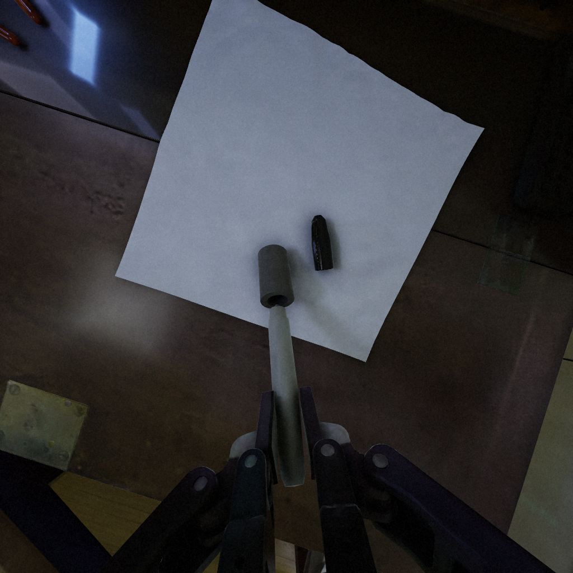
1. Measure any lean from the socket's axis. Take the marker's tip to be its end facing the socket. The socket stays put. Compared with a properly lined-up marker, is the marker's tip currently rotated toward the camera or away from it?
The tip is rotated 8° away from the camera.

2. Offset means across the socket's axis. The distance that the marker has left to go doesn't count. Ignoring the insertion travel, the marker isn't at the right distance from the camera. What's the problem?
It's too far from the camera.

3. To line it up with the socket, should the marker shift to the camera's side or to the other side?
the camera's side
